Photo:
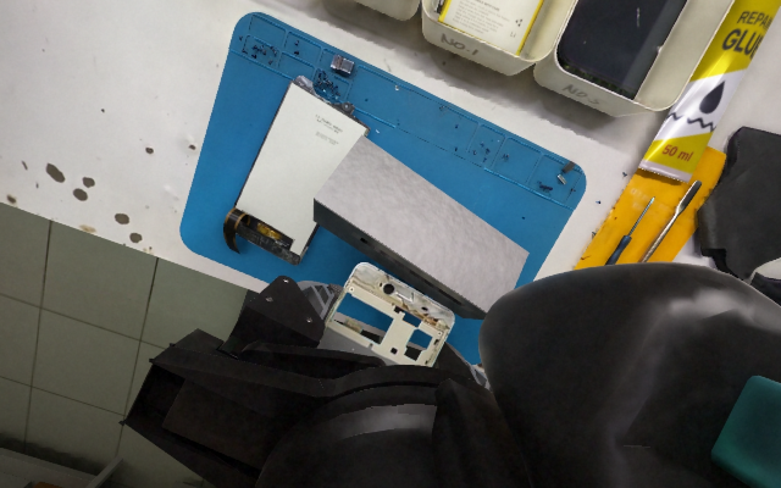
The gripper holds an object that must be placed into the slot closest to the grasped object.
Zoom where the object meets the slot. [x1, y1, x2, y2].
[300, 190, 500, 390]
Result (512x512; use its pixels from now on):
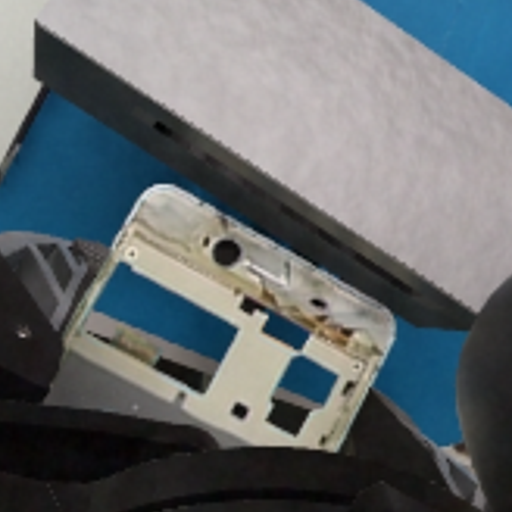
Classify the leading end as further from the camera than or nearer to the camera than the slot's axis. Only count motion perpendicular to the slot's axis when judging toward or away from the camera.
further
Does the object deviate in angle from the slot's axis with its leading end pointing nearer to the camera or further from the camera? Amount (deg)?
9° nearer
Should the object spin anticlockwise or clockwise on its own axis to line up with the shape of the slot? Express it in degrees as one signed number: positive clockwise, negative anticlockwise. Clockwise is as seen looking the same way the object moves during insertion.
1
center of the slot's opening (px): (289, 212)
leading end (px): (280, 246)
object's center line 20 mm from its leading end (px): (242, 316)
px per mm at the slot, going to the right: 4.2
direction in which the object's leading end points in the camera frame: [0.49, -0.86, 0.16]
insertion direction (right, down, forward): [0.50, -0.81, 0.31]
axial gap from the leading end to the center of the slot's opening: 4.8 mm
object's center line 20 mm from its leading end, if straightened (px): (242, 316)
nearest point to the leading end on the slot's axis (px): (280, 229)
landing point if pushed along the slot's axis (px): (289, 230)
